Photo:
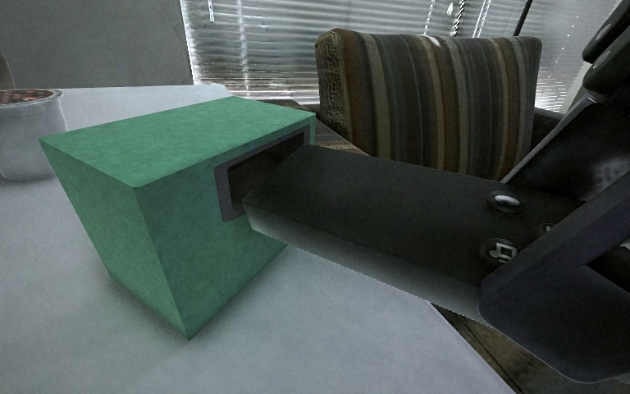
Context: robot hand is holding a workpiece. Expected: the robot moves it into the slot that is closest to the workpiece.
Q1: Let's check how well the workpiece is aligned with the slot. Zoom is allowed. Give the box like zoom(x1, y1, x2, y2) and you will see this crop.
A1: zoom(190, 0, 580, 390)
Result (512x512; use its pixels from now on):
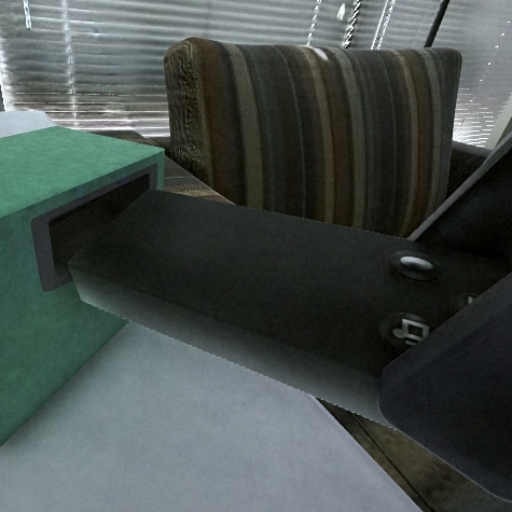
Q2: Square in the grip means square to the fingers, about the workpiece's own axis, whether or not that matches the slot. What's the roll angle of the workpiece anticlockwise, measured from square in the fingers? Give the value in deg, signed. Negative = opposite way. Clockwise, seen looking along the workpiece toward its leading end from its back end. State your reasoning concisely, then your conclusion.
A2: Across its leading end, its midline runs from (72, 285) to (151, 207)
Square in the fingers, that would run from (69, 273) to (152, 218)
So it's rolled about 12° anticlockwise
Answer: 12
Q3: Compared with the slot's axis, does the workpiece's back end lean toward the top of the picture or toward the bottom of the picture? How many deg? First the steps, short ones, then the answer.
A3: Leading end at (116, 241)
50 mm back along its center line: (295, 295)
If it were straight, that would be at (292, 305)
The difference has a component of 10.3 px toward the top of the picture
At about 4.41 px/mm, that's 10.3 / 4.41 = 2.3 mm
Its back end leans asin(2.3 / 50) = 3° that way, so its leading end points toward the bottom of the picture
Answer: up, 3°
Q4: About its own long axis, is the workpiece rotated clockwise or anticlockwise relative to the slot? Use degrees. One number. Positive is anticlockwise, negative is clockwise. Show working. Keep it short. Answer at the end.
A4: Across its leading end, its midline runs from (72, 285) to (151, 207)
Matched to the slot, that would run from (69, 273) to (152, 218)
So it's rolled about 11° anticlockwise
Answer: 11
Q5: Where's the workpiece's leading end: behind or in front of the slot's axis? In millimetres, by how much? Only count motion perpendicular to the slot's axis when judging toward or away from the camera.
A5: behind, 5.7 mm
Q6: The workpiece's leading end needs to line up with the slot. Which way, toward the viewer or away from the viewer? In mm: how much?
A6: toward, 5.7 mm
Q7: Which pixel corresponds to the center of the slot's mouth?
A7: (108, 222)
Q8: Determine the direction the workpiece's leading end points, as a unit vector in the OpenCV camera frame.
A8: [-0.86, -0.26, 0.43]
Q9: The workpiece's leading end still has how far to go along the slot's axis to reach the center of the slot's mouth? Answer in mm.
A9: 1.0 mm
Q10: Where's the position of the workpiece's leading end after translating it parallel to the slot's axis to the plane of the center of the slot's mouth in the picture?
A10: (114, 240)
